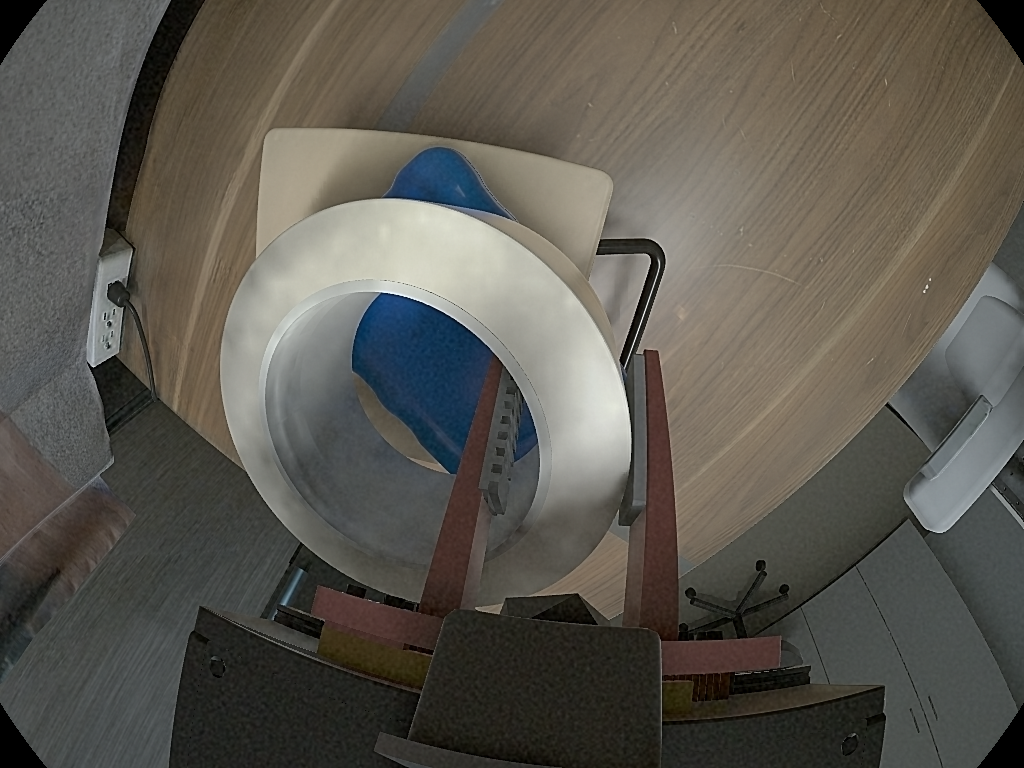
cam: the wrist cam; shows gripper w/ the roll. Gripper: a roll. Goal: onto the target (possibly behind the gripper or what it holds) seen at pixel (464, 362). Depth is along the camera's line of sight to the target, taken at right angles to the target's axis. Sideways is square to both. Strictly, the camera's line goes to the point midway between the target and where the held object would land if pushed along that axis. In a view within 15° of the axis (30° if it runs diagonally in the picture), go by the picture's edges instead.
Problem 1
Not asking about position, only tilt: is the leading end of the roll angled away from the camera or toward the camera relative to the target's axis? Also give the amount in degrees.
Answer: Away, 3.4°
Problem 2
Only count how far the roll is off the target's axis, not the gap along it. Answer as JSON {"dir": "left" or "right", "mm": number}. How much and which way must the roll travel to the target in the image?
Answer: {"dir": "right", "mm": 2}
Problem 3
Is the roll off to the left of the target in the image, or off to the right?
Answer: It's off to the left.
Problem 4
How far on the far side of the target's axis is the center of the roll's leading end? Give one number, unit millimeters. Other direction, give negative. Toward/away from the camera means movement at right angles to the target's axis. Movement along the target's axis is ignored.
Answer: 5
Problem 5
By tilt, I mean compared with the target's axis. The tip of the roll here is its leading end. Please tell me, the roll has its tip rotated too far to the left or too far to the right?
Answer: Too far to the right.
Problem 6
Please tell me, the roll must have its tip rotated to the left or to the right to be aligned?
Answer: To the left.
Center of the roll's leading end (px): (448, 383)
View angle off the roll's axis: 28.3°
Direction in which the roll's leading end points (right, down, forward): [0.18, -0.35, 0.92]
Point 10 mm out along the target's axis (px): (458, 374)
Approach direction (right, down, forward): [0.08, -0.46, 0.88]
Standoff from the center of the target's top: 9 mm
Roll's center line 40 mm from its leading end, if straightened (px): (416, 452)
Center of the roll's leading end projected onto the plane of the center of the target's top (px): (453, 372)
